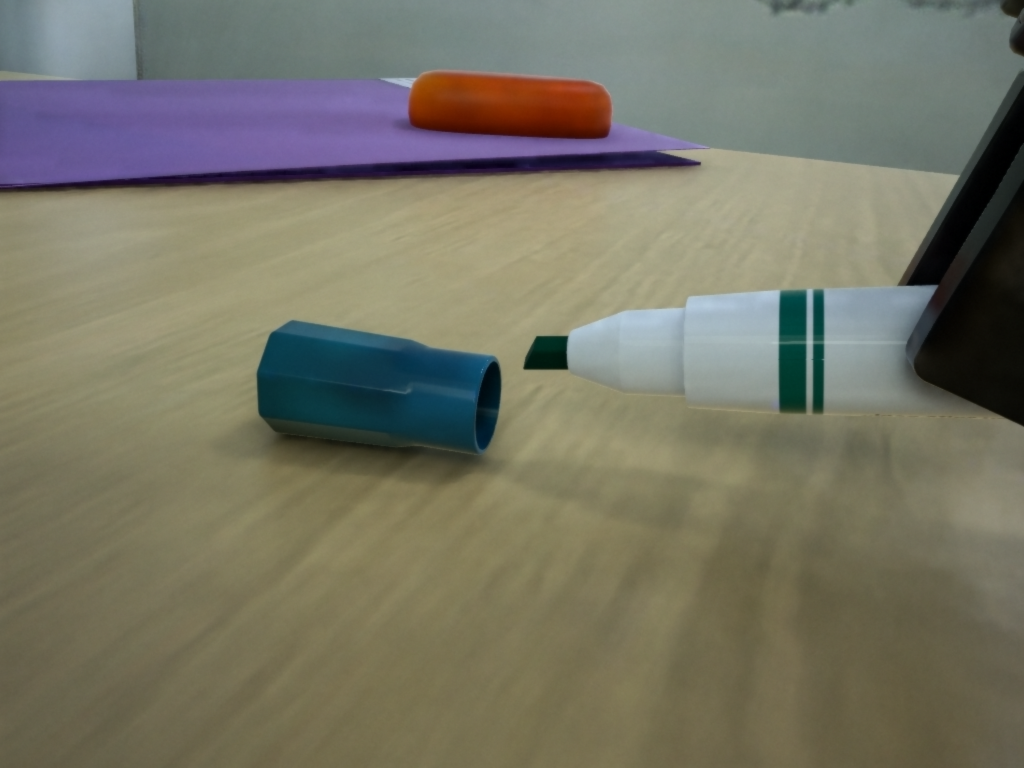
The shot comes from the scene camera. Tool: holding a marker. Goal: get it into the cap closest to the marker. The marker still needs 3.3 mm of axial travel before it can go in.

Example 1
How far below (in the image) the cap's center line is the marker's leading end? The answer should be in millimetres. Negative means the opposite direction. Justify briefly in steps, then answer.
Leading end at (522, 356), cap at (488, 405)
Gap along the axis ≈ 3.3 mm
Pushed straight in, it lands at (501, 354)
Its miss has a component of 52.7 px toward the top of the picture
Scale that way ≈ 6.81 px/mm
Offset = 52.7 / 6.81 = 7.7 mm
So: -7.7
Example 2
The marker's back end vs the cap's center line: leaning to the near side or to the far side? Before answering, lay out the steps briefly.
If it were straight, the marker would be seen about 77° from end-on
It's seen about 75° from end-on
Its back end leans 77 - 75 = 2° to the near side, so its leading end points to the far side
So: near side
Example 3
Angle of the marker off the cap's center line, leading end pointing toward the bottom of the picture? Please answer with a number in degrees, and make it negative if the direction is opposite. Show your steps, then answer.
Leading end at (522, 356)
50 mm back along its center line: (879, 355)
If it were straight, that would be at (875, 403)
The difference has a component of 46.9 px toward the top of the picture
At about 7.35 px/mm, that's 46.9 / 7.35 = 6.4 mm
Its back end leans asin(6.4 / 50) = 7° that way, so its leading end points toward the bottom of the picture
So: 7
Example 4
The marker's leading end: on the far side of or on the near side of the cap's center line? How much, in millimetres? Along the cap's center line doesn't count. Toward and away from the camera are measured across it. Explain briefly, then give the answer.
Leading end at (522, 356), cap at (488, 405)
Gap along the axis ≈ 3.3 mm
Pushed straight in, it lands at (501, 354)
Its miss has a component of 5.5 px to the far side
Scale that way ≈ 1.67 px/mm
Offset = 5.5 / 1.67 = 3.3 mm
So: 3.3 mm to the far side
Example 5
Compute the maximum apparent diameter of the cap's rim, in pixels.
89
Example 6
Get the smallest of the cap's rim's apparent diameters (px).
22
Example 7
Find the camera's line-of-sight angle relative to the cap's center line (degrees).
76
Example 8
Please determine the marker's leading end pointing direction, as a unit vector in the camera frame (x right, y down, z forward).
[-0.96, 0.00, 0.26]
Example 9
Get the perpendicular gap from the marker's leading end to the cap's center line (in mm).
8.4
